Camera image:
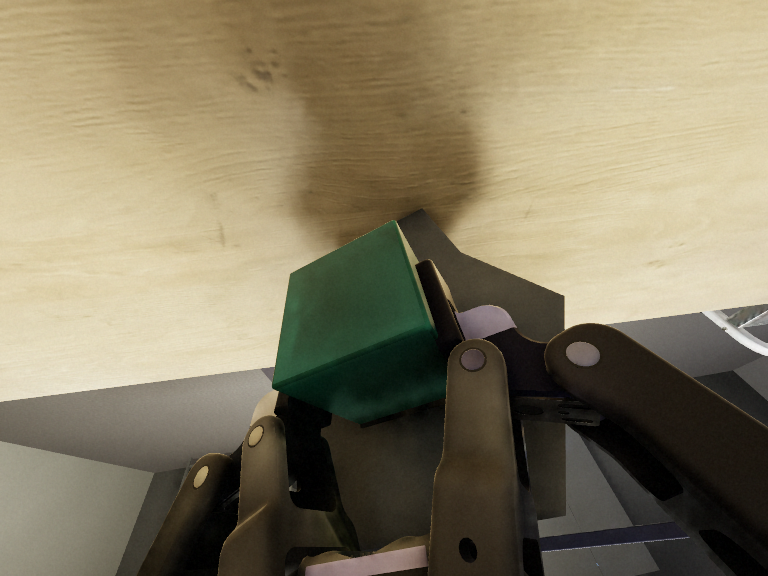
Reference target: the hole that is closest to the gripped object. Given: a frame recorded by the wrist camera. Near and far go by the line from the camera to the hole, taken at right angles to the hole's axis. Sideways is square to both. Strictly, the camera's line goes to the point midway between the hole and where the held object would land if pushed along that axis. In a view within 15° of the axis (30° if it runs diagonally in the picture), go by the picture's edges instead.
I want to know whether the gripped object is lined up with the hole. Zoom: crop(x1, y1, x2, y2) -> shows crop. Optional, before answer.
crop(260, 220, 570, 530)
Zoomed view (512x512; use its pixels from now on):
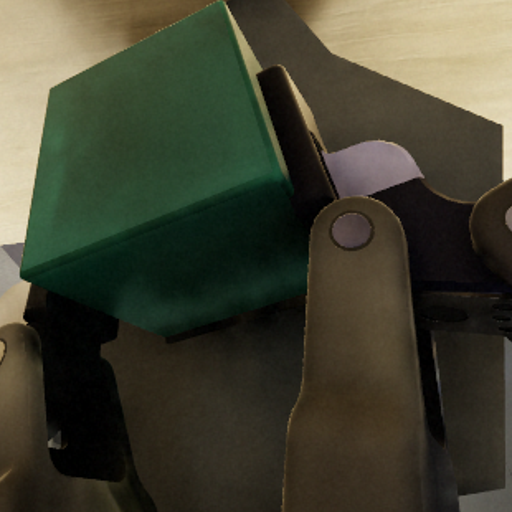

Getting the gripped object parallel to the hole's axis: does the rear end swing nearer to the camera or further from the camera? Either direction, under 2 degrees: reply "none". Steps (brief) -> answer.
If it were straight, the gripped object would be seen about 33° from end-on
It's seen about 34° from end-on
Its rear end leans 34 - 33 = 1° further from the camera, so its leading end points nearer to the camera
So: none

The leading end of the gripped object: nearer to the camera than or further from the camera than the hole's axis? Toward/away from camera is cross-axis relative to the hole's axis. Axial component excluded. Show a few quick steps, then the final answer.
Leading end at (233, 219), hole at (237, 222)
Gap along the axis ≈ 9.2 mm
Pushed straight in, it lands at (245, 231)
Its miss has a component of 12.5 px nearer to the camera
Scale that way ≈ 2.91 px/mm
Offset = 12.5 / 2.91 = 4.3 mm
So: nearer

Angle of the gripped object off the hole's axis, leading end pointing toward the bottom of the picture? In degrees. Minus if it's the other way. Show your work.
Leading end at (233, 219)
50 mm back along its center line: (134, 120)
If it were straight, that would be at (134, 121)
The difference has a component of 1.0 px toward the top of the picture
At about 5.02 px/mm, that's 1.0 / 5.02 = 0.2 mm
Its rear end leans asin(0.2 / 50) = 0° that way
So: 0
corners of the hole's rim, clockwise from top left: (154, 179), (296, 119), (361, 287), (165, 346)
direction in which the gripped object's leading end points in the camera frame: [0.45, 0.57, 0.69]
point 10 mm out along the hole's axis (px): (223, 208)
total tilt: 1 degree
